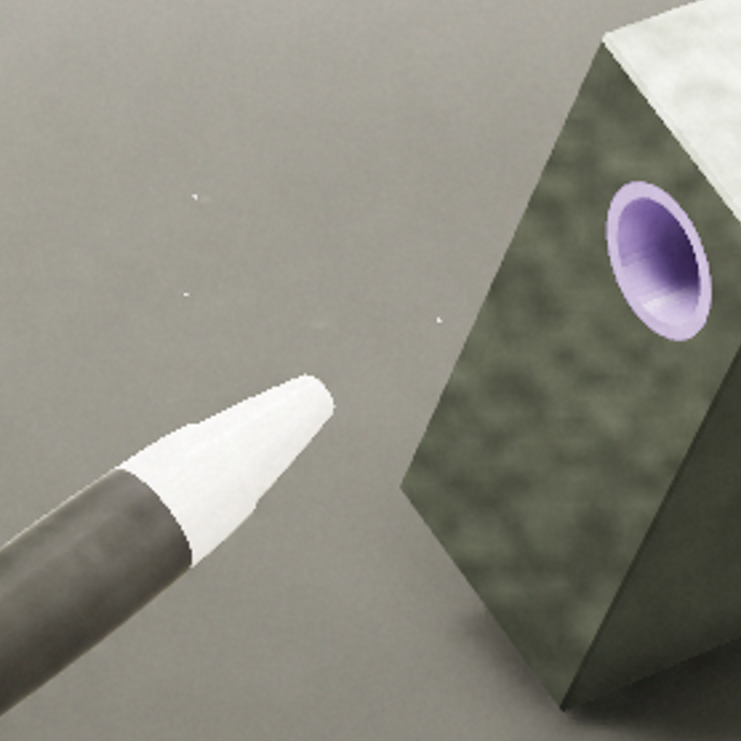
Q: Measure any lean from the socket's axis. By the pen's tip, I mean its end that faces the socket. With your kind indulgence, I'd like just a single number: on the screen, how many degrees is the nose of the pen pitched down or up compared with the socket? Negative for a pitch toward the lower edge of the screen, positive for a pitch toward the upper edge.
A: +15°
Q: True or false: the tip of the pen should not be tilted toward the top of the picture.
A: True
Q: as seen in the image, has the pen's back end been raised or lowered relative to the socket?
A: it's been lowered.
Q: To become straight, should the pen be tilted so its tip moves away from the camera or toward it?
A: It should be tilted so its tip moves away from the camera.
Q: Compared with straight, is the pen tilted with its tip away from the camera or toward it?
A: It's tilted with its tip toward the camera.
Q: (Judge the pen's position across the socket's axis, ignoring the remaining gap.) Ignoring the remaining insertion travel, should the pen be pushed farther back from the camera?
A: No.
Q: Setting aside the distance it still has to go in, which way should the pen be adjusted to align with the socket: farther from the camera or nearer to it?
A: Nearer
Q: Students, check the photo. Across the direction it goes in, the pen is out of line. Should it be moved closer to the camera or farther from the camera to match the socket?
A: Closer
